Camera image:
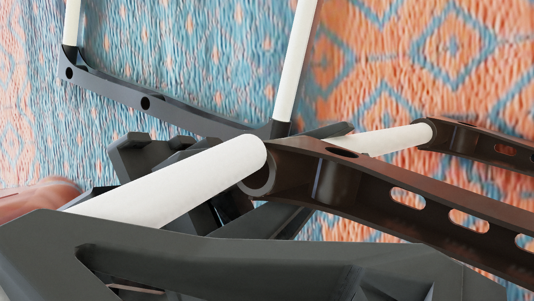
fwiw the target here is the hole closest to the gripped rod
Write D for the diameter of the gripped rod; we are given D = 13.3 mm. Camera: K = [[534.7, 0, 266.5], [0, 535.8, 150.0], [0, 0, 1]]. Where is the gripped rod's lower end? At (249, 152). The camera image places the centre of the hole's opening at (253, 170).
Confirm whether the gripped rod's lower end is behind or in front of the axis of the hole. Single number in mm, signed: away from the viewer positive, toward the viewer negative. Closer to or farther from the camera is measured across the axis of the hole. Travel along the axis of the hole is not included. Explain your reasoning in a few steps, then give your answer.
Leading end at (249, 152), hole at (253, 170)
Gap along the axis ≈ 3.3 mm
Pushed straight in, it lands at (254, 151)
Its miss has a component of 4.6 px toward the viewer
Scale that way ≈ 2.29 px/mm
Offset = 4.6 / 2.29 = 2.0 mm
=> -2.0
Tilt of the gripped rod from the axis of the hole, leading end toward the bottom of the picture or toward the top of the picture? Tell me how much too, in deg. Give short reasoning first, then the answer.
Leading end at (249, 152)
50 mm back along its center line: (166, 194)
If it were straight, that would be at (139, 171)
The difference has a component of 28.1 px toward the bottom of the picture
At about 3.78 px/mm, that's 28.1 / 3.78 = 7.4 mm
Its back end leans asin(7.4 / 50) = 9° that way, so its leading end points toward the top of the picture
=> 9° up
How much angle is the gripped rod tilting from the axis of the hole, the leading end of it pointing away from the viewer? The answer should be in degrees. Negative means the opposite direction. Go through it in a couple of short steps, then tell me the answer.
If it were straight, the gripped rod would be seen about 37° from end-on
It's seen about 29° from end-on
Its back end leans 37 - 29 = 8° toward the viewer, so its leading end points away from the viewer
=> 8
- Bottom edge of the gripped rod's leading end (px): (254, 171)
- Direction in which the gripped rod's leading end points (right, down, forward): [0.40, -0.21, 0.89]
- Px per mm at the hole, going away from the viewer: 2.3
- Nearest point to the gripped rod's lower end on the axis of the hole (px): (247, 171)
